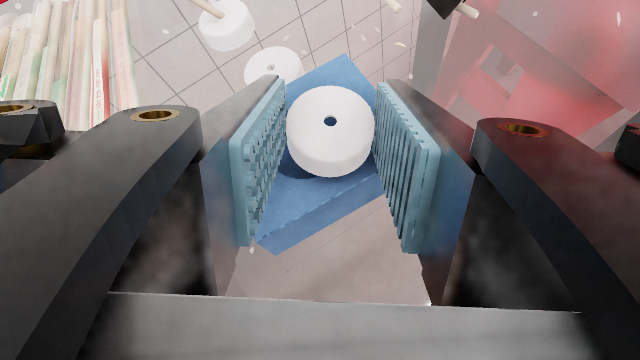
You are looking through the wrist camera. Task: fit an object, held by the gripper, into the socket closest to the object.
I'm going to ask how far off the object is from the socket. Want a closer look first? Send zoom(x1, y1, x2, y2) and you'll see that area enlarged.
zoom(210, 40, 450, 280)
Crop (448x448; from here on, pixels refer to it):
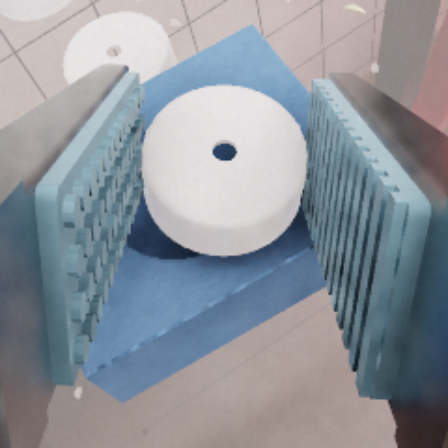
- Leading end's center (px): [222, 183]
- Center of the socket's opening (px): [180, 183]
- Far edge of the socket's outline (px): [160, 121]
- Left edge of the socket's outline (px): [102, 211]
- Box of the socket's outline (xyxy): [100, 115, 263, 259]
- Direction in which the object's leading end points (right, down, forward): [0.00, 0.38, 0.93]
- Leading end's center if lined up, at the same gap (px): [172, 163]
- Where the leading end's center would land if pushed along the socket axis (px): [228, 203]

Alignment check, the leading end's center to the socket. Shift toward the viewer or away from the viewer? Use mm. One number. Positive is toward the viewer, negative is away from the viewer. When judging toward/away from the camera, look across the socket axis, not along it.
-8

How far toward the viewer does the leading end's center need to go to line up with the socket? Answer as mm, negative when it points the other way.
-8

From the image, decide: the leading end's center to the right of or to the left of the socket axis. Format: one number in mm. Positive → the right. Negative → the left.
8

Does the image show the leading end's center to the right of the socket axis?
Yes

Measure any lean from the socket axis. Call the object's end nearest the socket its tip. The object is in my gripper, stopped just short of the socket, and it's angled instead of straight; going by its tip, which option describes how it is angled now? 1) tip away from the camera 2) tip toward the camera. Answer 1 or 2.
1

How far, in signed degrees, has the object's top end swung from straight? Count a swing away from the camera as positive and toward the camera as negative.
-5.0°

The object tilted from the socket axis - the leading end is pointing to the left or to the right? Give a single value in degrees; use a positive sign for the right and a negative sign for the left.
-9.1

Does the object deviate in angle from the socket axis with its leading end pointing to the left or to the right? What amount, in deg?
Left, 9.1 degrees
